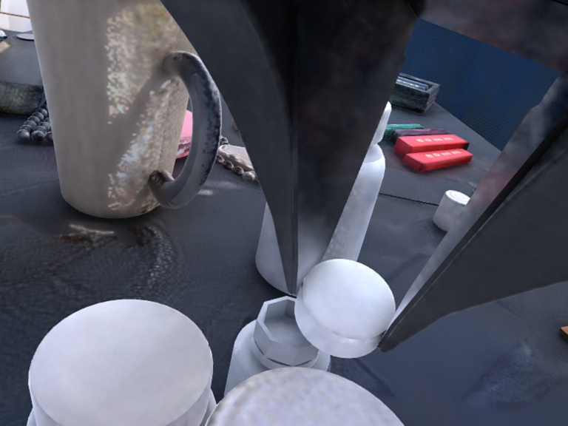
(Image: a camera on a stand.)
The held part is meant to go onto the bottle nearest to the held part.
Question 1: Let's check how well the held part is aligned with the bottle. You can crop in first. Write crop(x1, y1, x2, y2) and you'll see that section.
crop(190, 126, 490, 426)
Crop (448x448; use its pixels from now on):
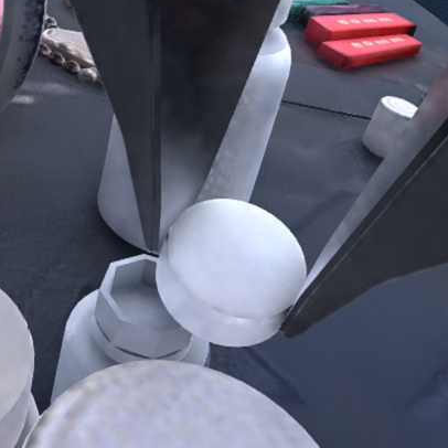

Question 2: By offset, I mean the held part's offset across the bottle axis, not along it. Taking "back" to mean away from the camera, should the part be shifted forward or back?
back

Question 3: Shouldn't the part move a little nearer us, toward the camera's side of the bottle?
No

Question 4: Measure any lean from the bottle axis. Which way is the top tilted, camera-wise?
Toward the camera.

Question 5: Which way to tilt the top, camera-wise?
Away from the camera.
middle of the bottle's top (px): [152, 290]
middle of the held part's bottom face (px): [222, 285]
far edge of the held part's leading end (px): [236, 234]
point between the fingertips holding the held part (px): [228, 286]
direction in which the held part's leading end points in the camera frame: [-0.17, 0.70, 0.69]
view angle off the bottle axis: 47°
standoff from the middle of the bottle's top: 8.2 mm
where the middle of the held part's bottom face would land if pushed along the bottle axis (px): [212, 315]
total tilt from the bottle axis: 13°
